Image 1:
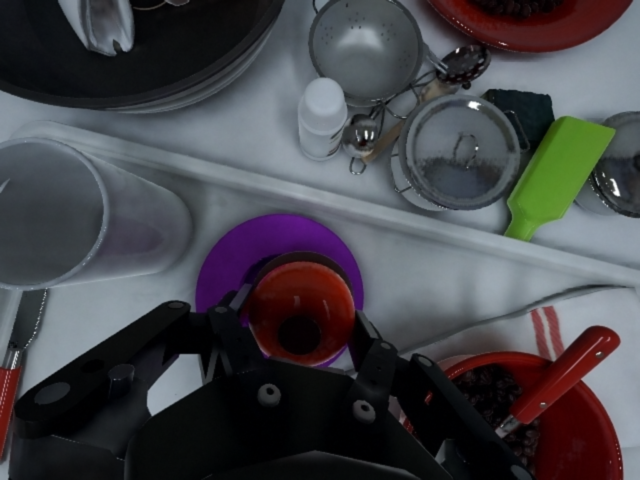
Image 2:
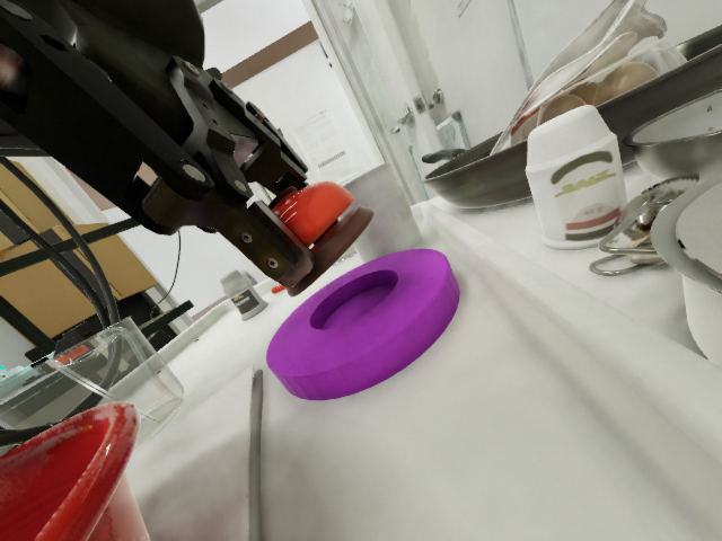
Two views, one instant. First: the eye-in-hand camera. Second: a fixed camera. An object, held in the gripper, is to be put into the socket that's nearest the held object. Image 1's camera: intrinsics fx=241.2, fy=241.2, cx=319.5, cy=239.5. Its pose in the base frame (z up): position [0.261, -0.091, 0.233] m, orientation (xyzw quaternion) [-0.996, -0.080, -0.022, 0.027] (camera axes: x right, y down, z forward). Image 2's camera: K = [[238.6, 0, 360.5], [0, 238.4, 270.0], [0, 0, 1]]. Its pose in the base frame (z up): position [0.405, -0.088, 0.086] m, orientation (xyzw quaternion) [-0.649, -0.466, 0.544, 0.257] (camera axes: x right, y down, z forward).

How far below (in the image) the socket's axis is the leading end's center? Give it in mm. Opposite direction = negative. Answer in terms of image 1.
-4.8

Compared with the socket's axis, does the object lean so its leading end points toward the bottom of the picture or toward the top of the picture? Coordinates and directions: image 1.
Up

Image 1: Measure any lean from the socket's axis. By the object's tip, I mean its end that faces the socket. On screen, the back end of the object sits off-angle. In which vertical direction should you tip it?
Up
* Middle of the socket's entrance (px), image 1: (280, 296)
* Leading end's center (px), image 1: (303, 299)
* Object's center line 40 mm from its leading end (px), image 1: (300, 334)
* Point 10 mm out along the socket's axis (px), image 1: (279, 299)
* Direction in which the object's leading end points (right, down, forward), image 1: [-0.03, -0.23, 0.97]
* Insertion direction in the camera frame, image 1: [-0.05, 0.05, 1.00]
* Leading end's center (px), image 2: (332, 254)
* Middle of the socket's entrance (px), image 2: (352, 296)
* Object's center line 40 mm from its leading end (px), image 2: (283, 206)
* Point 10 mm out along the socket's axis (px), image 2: (346, 285)
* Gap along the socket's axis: 38.2 mm
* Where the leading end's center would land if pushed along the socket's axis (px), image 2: (361, 303)
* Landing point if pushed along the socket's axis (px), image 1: (304, 290)

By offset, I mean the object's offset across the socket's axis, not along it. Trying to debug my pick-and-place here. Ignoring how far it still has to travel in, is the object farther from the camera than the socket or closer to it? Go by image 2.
Closer
